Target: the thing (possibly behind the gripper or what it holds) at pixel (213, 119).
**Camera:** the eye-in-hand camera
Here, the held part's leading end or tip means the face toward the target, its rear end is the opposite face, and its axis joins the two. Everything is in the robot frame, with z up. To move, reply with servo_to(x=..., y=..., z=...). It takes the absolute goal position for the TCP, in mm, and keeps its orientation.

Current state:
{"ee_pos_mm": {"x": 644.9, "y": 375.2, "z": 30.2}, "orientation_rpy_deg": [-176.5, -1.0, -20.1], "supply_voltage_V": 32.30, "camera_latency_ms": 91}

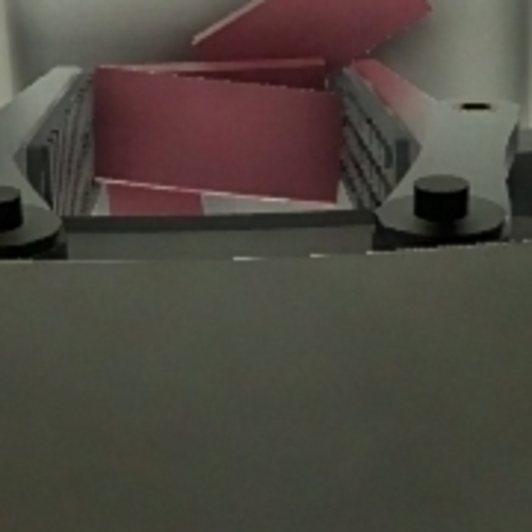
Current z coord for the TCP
30.2
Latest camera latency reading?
91 ms
